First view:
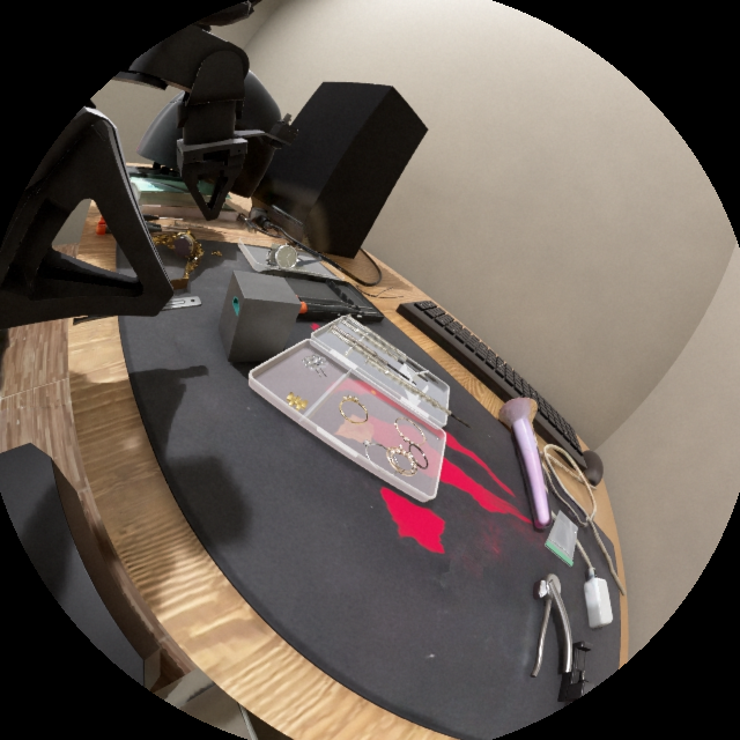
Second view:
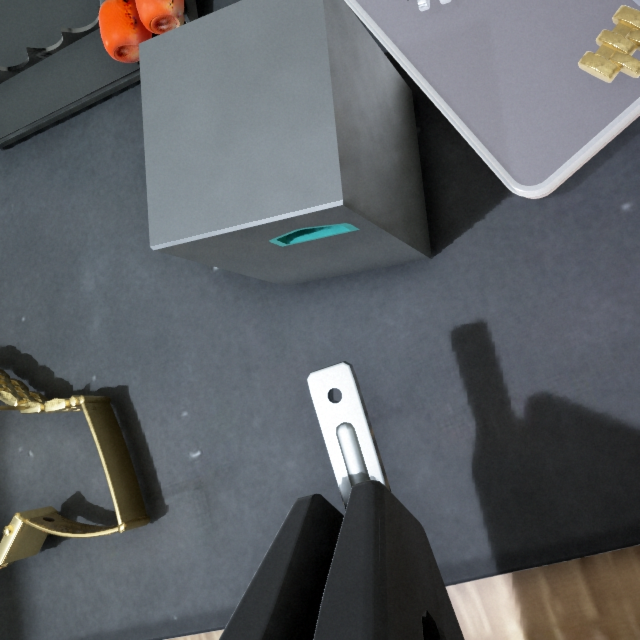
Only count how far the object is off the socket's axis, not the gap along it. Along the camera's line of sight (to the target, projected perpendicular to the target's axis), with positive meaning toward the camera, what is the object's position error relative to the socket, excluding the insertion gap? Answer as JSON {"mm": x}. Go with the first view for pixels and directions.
{"mm": 1.9}
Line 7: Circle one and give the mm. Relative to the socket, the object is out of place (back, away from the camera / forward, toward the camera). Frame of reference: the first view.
Forward, toward the camera, 1.9 mm
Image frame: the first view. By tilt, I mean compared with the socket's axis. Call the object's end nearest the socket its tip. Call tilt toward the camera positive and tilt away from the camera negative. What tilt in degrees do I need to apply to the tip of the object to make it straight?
+8°
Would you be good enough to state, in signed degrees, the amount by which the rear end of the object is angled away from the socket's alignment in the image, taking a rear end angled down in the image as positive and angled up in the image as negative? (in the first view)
+9°
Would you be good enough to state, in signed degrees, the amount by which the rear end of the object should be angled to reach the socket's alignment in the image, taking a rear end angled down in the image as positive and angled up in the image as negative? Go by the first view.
-9°
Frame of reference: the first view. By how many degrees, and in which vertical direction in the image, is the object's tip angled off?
9° up
